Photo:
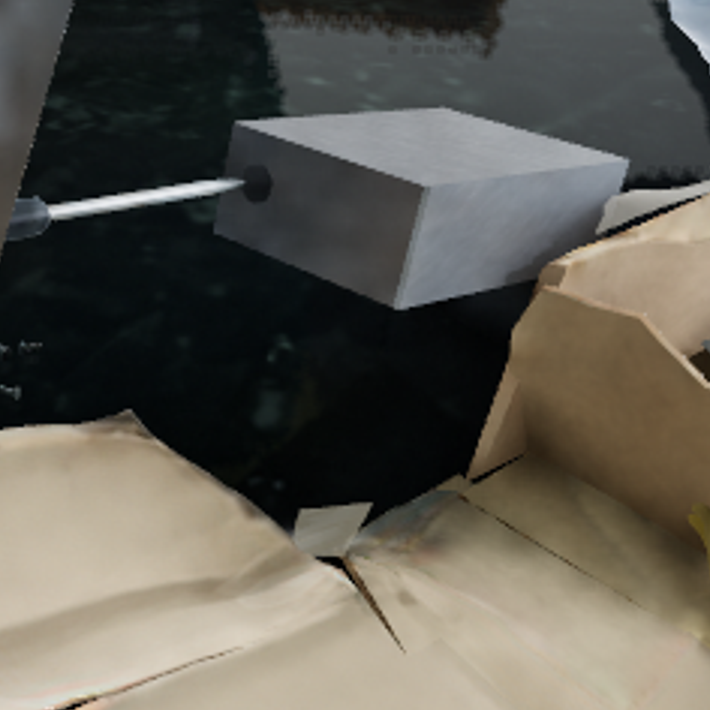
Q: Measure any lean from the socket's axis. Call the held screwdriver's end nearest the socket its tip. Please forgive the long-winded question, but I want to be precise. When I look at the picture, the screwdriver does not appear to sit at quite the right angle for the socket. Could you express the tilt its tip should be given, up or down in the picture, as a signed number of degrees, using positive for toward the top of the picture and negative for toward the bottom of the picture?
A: -2°
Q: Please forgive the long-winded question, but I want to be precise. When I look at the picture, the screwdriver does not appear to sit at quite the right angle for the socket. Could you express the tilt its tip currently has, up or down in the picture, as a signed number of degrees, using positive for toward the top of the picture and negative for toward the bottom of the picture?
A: +2°
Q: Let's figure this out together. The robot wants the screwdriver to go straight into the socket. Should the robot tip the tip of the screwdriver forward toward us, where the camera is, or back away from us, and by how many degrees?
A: Back away from us, 7 degrees.
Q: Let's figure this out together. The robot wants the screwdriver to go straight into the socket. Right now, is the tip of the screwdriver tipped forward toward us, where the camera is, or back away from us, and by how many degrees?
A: Forward toward us, 7 degrees.
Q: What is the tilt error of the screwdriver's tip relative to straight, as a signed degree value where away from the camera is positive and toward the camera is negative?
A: -7°
